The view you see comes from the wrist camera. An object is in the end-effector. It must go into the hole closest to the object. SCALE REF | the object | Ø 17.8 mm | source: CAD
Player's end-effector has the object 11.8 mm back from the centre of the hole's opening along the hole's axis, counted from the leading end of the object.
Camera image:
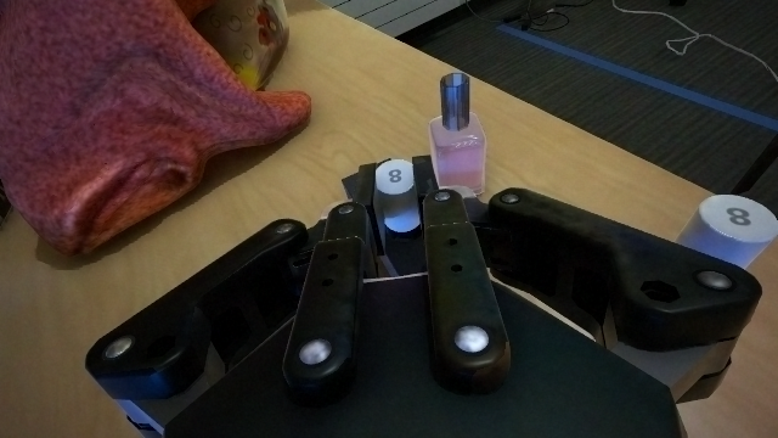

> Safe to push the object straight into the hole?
No. Swing the object's tail end 9° away from the camera, pivoting on its bottom. Move the object 3.4 mm away from the camera. Then guide it straight in.
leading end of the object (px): [403, 214]
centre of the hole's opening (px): [406, 225]
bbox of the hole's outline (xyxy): [386, 210, 426, 241]
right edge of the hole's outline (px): [426, 221]
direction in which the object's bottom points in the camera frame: [0.14, 0.52, 0.84]
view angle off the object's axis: 33°
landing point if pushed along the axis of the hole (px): [406, 231]
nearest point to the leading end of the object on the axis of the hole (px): [402, 208]
